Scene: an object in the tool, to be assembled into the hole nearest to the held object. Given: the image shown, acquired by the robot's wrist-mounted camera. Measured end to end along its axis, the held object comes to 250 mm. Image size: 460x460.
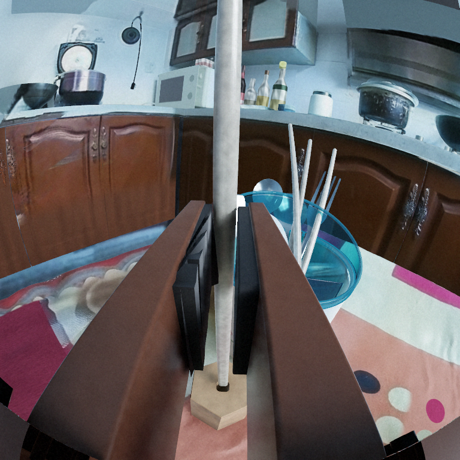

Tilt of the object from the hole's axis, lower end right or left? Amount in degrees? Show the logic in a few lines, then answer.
Lower end at (223, 382)
50 mm back along its center line: (223, 352)
If it were straight, that would be at (231, 344)
The difference has a component of 6.0 px left
At about 1.85 px/mm, that's 6.0 / 1.85 = 3.2 mm
Its rear end leans asin(3.2 / 50) = 4° that way, so its lower end points right
Final answer: 4° right
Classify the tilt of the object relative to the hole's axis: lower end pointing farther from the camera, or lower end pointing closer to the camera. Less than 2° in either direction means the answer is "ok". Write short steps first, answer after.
Lower end at (223, 382)
50 mm back along its center line: (223, 352)
If it were straight, that would be at (231, 344)
The difference has a component of 8.6 px closer to the camera
At about 1.46 px/mm, that's 8.6 / 1.46 = 5.9 mm
Its rear end leans asin(5.9 / 50) = 7° that way, so its lower end points farther from the camera
Final answer: farther
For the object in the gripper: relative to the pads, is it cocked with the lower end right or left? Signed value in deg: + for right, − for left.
0
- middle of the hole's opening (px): (222, 386)
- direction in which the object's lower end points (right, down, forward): [-0.03, 0.85, 0.52]
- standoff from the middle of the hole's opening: 5.6 mm
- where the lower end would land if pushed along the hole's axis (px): (222, 385)
